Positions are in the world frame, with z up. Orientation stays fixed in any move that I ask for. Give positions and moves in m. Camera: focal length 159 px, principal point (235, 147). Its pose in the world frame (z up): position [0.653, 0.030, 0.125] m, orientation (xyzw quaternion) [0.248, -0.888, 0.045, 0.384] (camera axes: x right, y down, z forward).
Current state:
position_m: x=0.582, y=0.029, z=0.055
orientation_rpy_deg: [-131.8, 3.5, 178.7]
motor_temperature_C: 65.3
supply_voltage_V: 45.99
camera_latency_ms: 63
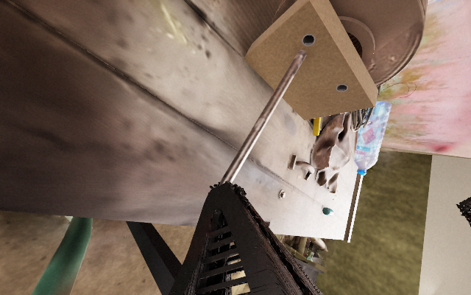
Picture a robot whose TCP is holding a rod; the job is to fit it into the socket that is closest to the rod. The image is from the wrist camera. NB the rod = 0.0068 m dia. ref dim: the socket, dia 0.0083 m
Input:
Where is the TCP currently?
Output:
x=0.582, y=0.029, z=0.055
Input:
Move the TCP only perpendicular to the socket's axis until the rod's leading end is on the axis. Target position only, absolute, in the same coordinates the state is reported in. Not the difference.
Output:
x=0.579, y=0.029, z=0.053
